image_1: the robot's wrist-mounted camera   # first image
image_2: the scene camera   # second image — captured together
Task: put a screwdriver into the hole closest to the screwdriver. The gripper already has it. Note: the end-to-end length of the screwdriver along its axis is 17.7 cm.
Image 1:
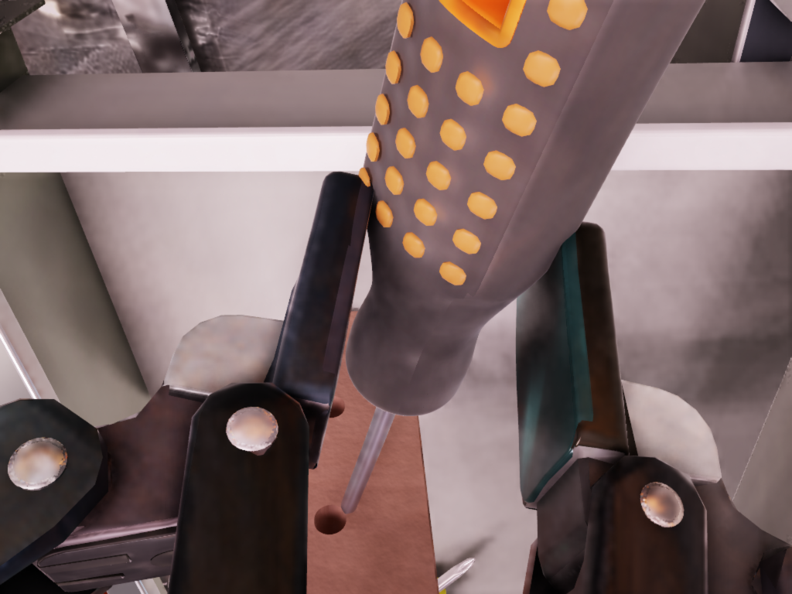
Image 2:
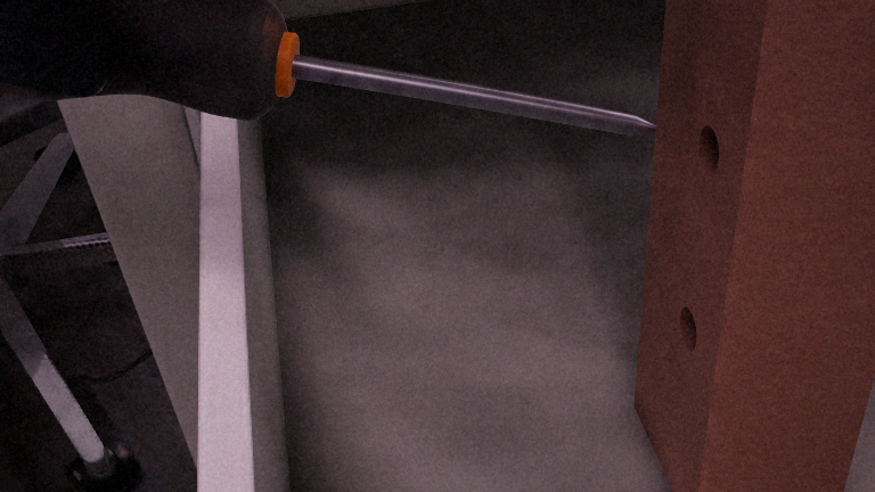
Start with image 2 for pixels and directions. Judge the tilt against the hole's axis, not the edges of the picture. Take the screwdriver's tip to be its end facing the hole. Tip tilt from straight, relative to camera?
4° toward the camera.

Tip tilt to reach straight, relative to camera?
4° away from the camera.

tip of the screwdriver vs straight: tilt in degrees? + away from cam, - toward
-4°

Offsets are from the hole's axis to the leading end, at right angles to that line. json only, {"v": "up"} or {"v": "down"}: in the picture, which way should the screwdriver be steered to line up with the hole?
{"v": "down"}

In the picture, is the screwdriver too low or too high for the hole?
It's too high in the picture.

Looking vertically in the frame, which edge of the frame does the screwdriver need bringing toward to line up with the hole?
The bottom edge

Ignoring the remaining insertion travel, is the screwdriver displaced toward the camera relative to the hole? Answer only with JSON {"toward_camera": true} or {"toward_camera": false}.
{"toward_camera": false}

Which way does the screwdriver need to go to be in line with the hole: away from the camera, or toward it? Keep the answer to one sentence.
It needs to go toward the camera.

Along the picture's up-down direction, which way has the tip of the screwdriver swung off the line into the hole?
Downward
